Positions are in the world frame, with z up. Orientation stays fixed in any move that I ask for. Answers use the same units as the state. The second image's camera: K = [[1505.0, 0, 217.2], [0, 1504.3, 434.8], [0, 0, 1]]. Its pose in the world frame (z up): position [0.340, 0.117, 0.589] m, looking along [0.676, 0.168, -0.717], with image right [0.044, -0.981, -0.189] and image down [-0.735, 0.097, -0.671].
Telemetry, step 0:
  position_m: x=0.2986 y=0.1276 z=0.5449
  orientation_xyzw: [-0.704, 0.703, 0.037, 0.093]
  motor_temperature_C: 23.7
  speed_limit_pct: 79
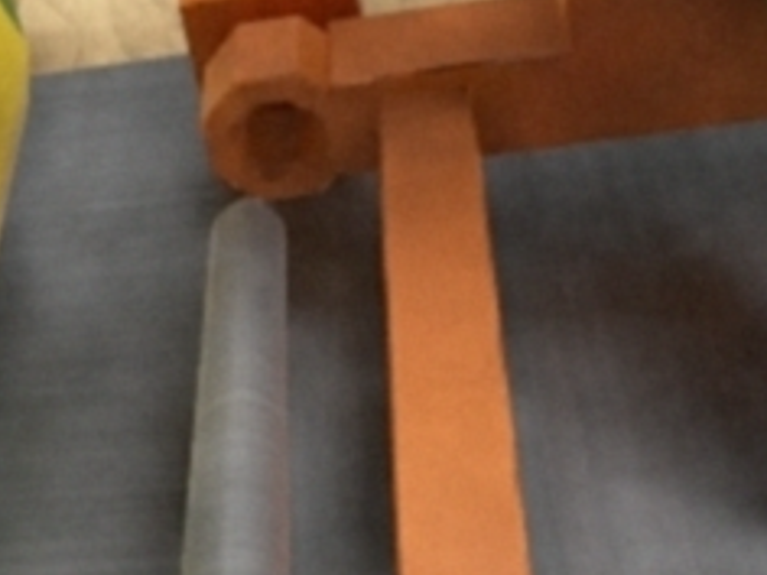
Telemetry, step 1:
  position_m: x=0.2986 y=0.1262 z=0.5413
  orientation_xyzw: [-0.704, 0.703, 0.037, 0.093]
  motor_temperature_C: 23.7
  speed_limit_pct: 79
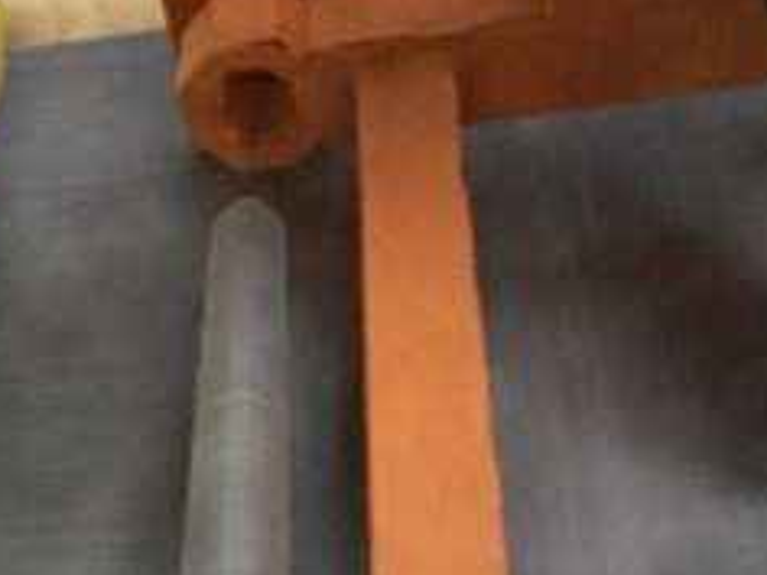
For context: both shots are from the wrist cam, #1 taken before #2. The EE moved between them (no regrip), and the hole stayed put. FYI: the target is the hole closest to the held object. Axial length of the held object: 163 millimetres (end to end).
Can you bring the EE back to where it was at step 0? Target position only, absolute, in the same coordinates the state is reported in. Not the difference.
x=0.2986 y=0.1276 z=0.5449
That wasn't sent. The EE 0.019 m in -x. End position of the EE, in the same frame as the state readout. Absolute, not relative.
x=0.2796 y=0.1262 z=0.5413
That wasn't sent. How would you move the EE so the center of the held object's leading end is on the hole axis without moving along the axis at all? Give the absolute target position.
x=0.2986 y=0.1253 z=0.5448
